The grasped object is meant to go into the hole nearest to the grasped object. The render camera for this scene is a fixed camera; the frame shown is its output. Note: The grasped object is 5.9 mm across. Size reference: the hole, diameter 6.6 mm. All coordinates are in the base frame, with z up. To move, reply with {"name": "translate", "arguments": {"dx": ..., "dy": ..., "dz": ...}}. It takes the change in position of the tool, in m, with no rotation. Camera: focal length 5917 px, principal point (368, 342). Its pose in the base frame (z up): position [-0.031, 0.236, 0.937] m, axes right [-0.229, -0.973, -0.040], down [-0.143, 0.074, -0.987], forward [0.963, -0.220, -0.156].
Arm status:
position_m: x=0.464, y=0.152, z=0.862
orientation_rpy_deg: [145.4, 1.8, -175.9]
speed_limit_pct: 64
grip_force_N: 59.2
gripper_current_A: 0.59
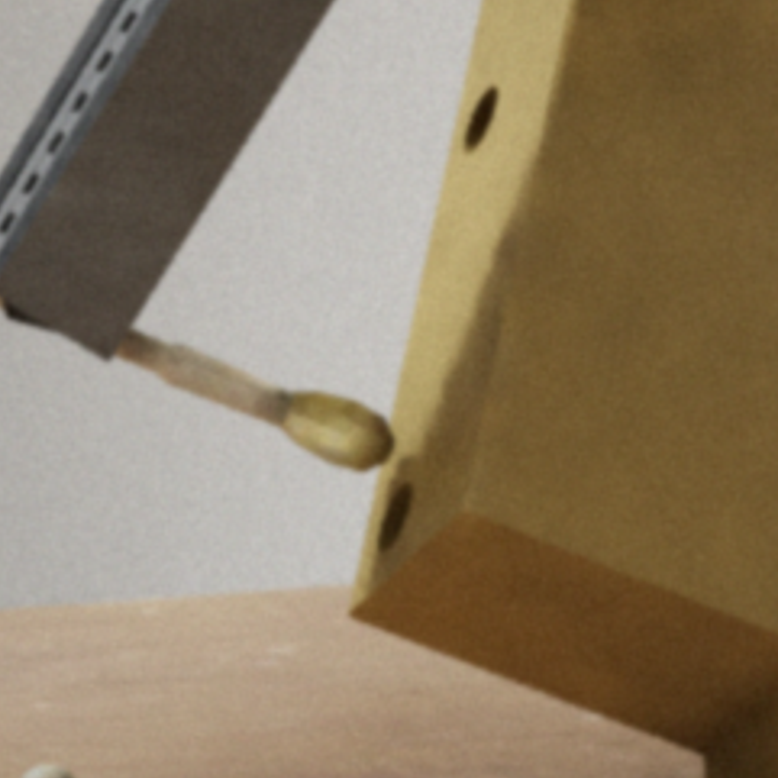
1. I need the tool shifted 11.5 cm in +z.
{"name": "translate", "arguments": {"dx": 0.000, "dy": 0.000, "dz": 0.115}}
